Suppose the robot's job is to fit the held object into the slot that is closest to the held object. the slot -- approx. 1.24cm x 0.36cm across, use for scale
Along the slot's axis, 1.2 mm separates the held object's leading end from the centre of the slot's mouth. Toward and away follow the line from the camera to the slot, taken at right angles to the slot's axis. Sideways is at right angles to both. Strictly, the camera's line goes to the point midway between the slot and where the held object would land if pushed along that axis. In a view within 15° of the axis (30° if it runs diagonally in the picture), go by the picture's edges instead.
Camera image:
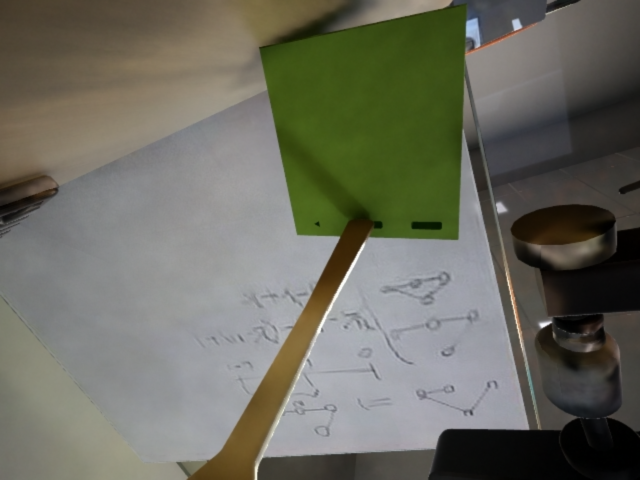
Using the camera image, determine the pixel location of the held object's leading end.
(362, 221)
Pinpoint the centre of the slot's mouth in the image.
(368, 224)
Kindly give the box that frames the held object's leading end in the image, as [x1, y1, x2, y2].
[350, 218, 374, 225]
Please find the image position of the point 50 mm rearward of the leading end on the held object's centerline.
(326, 291)
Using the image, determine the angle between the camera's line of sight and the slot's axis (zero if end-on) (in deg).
29.1 deg
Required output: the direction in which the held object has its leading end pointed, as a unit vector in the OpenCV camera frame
[0.33, -0.49, 0.80]
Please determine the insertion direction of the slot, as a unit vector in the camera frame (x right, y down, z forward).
[0.35, -0.47, 0.81]
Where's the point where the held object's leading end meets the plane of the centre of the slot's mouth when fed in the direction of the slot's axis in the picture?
(363, 220)
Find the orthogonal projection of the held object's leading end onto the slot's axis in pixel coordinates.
(368, 225)
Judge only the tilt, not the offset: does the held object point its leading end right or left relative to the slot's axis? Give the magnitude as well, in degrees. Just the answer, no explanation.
left, 1.2 deg
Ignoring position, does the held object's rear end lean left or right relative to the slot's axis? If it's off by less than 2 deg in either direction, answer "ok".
ok
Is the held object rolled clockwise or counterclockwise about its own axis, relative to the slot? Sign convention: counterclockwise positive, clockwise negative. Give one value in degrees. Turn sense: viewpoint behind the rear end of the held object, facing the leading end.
-2.0
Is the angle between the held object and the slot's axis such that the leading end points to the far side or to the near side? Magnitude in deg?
near side, 1.2 deg
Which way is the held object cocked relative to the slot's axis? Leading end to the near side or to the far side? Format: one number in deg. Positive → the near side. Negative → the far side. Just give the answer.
1.2
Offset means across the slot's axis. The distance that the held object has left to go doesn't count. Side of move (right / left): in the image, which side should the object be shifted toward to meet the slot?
Right
